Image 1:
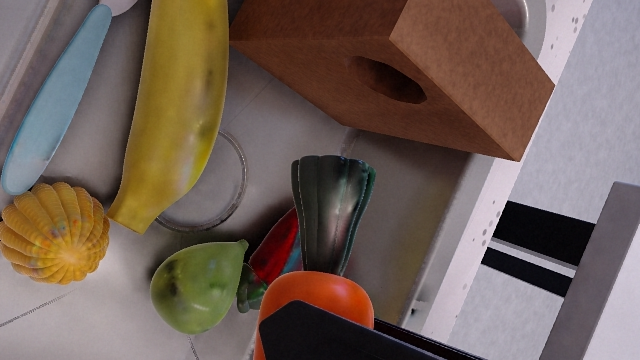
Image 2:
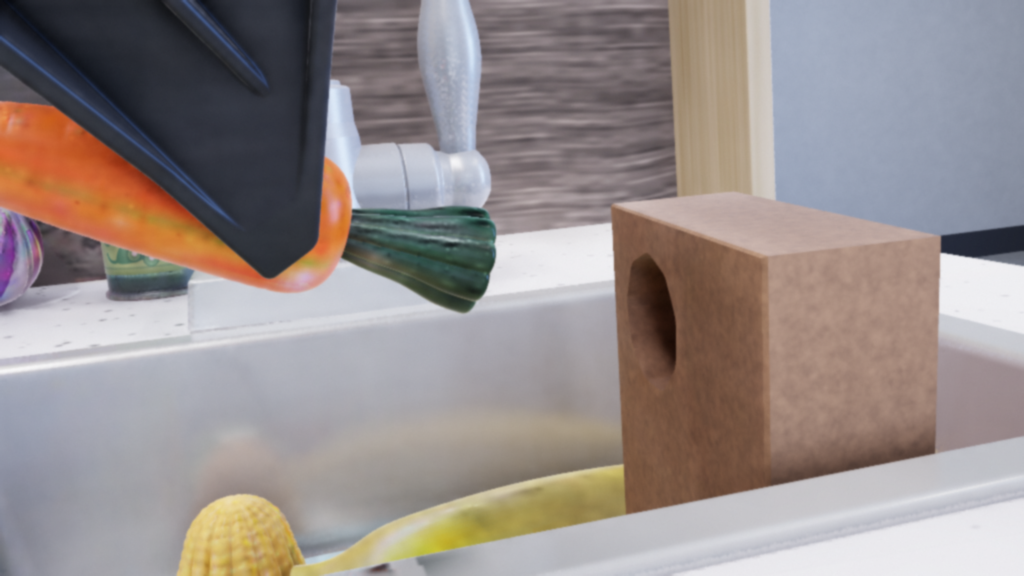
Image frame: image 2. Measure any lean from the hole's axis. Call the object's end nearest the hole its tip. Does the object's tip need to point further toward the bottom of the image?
No

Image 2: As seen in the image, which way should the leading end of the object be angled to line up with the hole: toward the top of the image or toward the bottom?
top

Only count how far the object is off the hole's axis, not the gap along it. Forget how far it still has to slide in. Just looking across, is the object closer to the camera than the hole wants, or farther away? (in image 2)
farther away

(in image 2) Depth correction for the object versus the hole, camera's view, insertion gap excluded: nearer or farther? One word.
nearer

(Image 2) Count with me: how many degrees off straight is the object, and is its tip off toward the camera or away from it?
12 degrees, away from the camera.

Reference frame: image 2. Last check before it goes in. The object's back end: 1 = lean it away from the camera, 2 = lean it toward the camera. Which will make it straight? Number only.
1

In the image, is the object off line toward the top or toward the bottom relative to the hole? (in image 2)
Toward the top

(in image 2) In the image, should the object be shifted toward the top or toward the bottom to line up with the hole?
Toward the bottom
